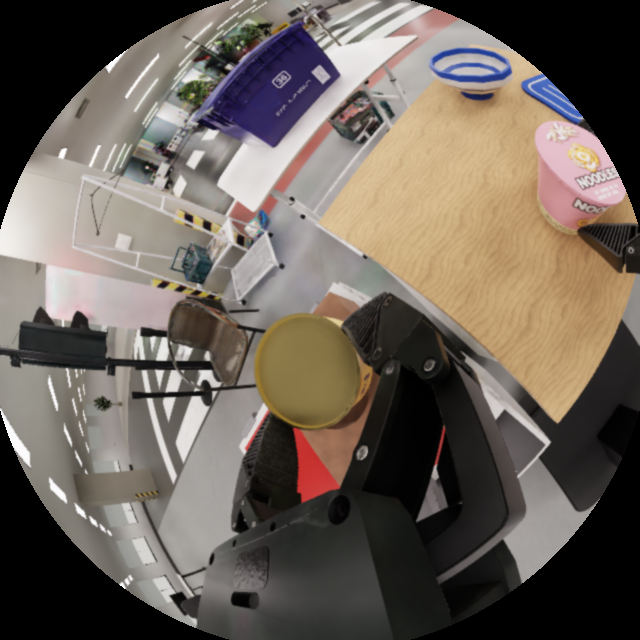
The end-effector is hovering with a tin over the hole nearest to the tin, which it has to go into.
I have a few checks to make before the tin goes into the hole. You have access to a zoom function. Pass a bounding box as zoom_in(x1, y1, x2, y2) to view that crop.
zoom_in(240, 190, 480, 430)
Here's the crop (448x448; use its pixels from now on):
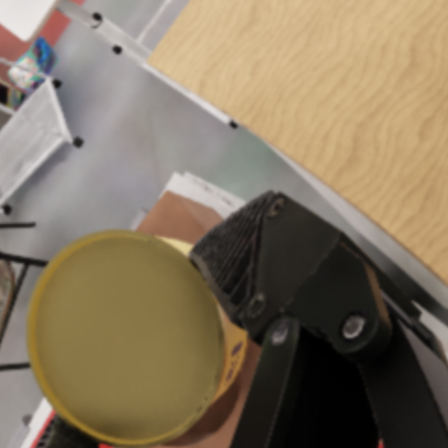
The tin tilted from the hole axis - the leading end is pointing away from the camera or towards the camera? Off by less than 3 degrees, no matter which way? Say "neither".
Away
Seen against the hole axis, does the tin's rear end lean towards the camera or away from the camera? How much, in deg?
Towards, 11 degrees
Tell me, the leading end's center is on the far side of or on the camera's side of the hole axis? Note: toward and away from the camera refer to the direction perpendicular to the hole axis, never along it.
Camera's side
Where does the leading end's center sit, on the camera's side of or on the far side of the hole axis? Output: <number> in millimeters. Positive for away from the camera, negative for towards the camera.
-9
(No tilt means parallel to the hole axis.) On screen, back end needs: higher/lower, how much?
Higher, 6°
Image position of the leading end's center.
(159, 328)
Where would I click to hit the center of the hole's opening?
(163, 365)
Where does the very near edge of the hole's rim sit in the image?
(241, 355)
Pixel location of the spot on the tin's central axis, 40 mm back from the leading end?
(112, 342)
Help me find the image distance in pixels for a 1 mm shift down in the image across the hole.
2.2
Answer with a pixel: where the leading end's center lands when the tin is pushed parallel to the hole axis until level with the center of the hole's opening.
(175, 327)
